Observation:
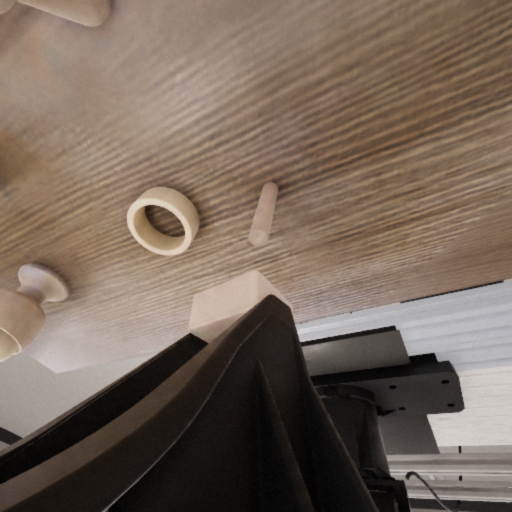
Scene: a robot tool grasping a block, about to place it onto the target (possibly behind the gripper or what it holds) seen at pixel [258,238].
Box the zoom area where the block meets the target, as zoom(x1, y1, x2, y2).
zoom(150, 200, 320, 370)
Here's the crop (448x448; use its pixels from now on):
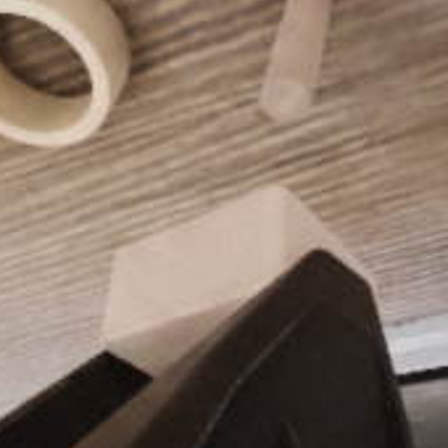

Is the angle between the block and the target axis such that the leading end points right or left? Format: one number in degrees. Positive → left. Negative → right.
+9

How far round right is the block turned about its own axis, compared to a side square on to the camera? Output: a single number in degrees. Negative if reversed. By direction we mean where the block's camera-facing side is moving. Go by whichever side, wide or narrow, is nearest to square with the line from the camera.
-35

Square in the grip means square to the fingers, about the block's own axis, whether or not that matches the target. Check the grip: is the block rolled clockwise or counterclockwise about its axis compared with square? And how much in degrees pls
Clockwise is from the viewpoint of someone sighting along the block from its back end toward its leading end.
clockwise, 6 deg

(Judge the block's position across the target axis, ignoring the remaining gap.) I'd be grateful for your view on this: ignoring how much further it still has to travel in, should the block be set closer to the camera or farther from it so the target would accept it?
closer

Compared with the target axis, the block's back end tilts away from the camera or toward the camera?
away
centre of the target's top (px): (285, 101)
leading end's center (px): (249, 265)
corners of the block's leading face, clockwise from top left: (112, 249), (282, 181), (380, 280), (224, 329)
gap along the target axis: 22.6 mm
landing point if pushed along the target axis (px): (272, 171)
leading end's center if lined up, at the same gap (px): (263, 192)
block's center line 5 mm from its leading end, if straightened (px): (243, 290)
